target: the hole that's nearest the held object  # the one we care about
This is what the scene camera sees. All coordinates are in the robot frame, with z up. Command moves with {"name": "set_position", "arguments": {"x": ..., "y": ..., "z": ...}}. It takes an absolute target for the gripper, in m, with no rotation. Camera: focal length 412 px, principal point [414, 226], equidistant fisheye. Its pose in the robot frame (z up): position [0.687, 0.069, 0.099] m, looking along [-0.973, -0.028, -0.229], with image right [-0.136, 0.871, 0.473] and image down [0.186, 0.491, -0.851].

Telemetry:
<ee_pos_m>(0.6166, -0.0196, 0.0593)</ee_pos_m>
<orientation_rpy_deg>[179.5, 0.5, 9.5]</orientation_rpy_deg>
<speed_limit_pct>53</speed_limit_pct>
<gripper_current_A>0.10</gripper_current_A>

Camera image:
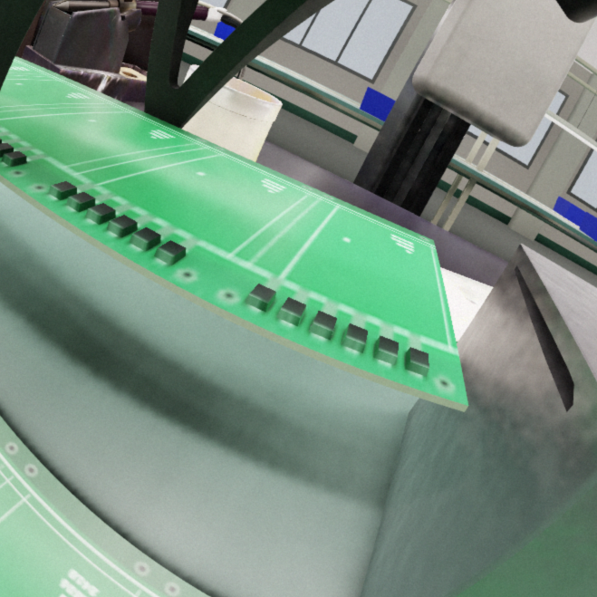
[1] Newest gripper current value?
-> 0.10 A

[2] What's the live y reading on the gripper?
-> -0.0196 m

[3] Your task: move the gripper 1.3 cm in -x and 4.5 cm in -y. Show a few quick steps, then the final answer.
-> Now at (0.6166, -0.0196, 0.0593)
Move by (-0.0130, -0.0450, 0.0000)
x: 0.6166 - 0.0130 = 0.6036
y: -0.0196 - 0.0450 = -0.0646
z: 0.0593 + 0.0000 = 0.0593
=> {"name": "set_position", "arguments": {"x": 0.6036, "y": -0.0646, "z": 0.0593}}
